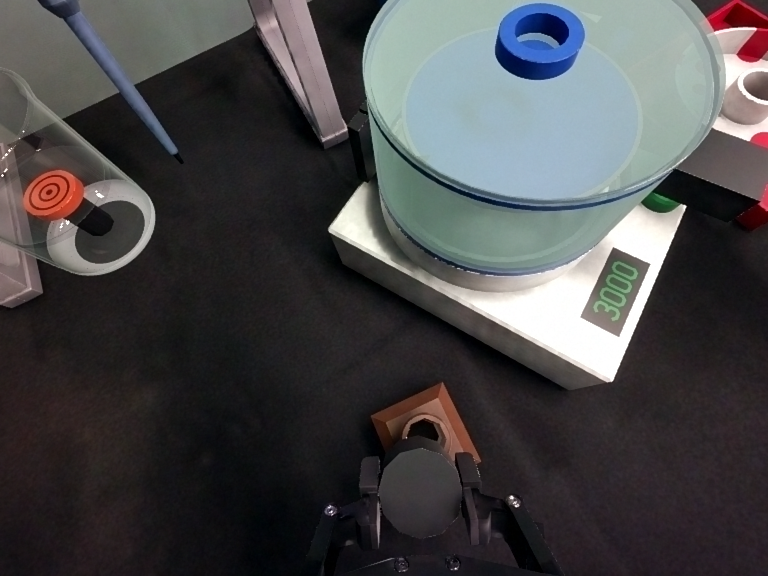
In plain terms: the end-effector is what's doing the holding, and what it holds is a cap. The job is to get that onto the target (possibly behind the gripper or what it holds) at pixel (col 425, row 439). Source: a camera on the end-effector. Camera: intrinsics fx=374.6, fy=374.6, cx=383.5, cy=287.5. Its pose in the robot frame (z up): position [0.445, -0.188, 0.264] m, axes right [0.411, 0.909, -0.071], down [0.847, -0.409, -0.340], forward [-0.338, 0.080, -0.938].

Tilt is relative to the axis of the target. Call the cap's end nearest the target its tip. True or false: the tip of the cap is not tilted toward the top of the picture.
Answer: False
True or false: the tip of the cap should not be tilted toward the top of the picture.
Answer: True
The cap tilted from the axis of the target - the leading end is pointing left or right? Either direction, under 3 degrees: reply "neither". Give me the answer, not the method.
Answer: neither
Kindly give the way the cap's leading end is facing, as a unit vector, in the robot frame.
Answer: [-0.19, 0.05, -0.98]
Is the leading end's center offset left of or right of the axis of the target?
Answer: left
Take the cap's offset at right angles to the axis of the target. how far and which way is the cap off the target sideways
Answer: 4.6 mm left
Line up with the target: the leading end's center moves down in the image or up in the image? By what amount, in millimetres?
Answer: up, 14.9 mm
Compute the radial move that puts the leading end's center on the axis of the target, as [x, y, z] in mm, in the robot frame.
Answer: [-11.7, 10.3, 0.0]
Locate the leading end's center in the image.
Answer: [417, 474]
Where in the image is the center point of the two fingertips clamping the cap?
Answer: [418, 476]
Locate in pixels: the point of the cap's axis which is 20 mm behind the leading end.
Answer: [420, 490]
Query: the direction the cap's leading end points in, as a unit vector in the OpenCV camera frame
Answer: [0.04, 0.16, 0.99]
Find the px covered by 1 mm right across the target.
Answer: 2.0
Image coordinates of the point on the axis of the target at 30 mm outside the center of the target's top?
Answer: [428, 442]
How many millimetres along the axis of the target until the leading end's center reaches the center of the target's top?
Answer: Unclear from nearly end-on: about 1 to 22 mm. A look from the side would settle it.
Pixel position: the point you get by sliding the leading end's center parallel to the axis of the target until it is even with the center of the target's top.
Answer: [417, 473]
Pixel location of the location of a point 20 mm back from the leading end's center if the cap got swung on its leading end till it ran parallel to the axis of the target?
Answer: [418, 480]
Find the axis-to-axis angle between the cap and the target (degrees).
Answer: 11 degrees
